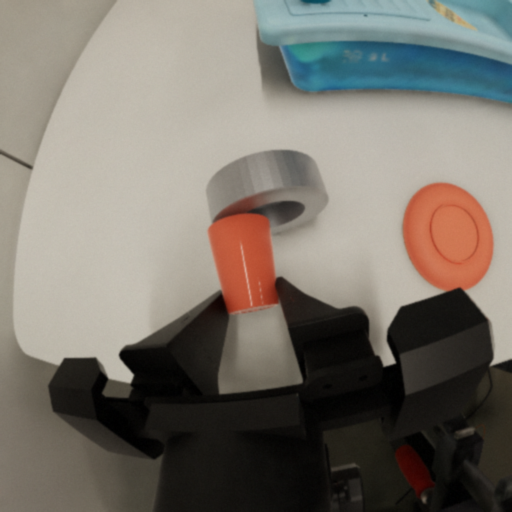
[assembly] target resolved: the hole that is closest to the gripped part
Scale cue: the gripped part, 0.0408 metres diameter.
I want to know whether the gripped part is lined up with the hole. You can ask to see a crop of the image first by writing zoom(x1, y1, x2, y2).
zoom(140, 190, 360, 410)
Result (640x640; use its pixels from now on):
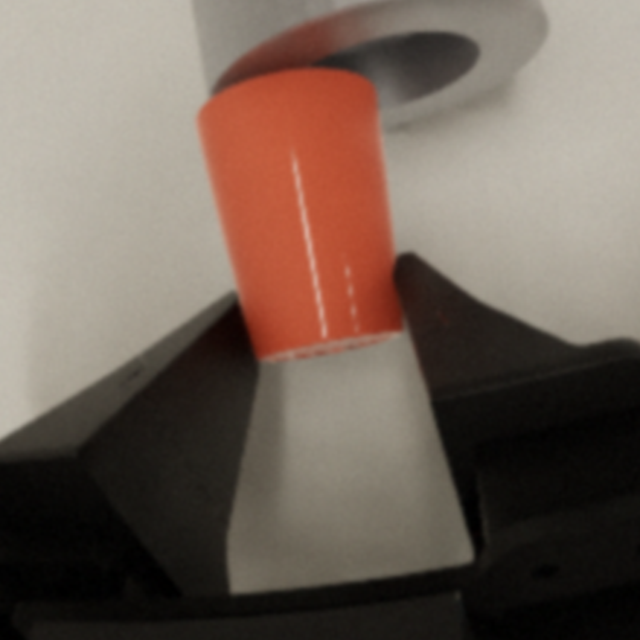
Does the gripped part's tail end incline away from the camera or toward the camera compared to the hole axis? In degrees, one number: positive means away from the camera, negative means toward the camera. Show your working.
If it were straight, the gripped part would be seen about 71° from end-on
It's seen about 67° from end-on
Its tail end leans 71 - 67 = 4° toward the camera, so its leading end points away from the camera
So: -4
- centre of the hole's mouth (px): (382, 77)
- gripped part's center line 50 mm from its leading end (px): (327, 333)
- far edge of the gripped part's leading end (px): (298, 140)
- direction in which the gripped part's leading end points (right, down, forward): [-0.19, -0.94, 0.28]
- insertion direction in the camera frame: [-0.22, -0.95, 0.22]
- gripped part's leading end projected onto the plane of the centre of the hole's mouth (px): (283, 98)
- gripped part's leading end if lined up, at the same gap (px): (385, 88)
